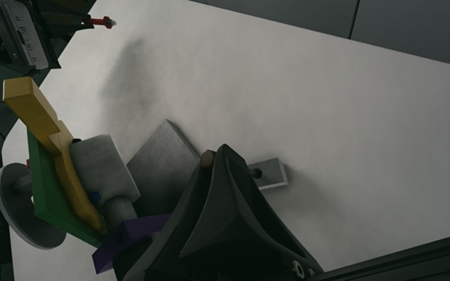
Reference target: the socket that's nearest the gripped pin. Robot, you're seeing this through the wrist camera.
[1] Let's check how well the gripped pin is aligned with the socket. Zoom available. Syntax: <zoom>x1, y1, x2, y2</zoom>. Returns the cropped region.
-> <zoom>200, 110, 300, 210</zoom>
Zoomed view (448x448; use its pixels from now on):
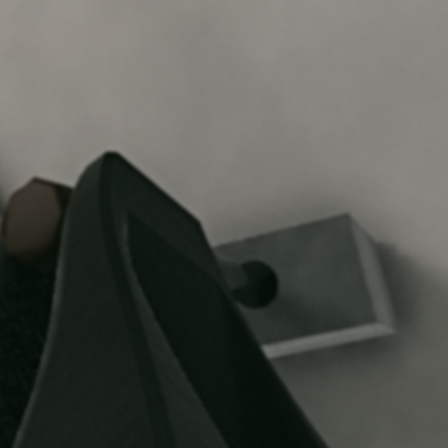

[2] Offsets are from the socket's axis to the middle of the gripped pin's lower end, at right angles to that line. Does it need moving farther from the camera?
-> No.

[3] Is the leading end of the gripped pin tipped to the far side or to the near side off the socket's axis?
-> Near side

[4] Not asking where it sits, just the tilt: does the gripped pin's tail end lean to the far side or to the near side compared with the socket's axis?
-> Far side
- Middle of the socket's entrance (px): (254, 284)
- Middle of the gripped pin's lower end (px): (242, 279)
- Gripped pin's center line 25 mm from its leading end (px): (171, 259)
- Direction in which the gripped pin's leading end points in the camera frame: [0.61, 0.27, 0.75]
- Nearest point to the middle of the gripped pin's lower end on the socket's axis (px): (250, 283)
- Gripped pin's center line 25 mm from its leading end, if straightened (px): (199, 263)
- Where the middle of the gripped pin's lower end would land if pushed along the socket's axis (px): (246, 280)
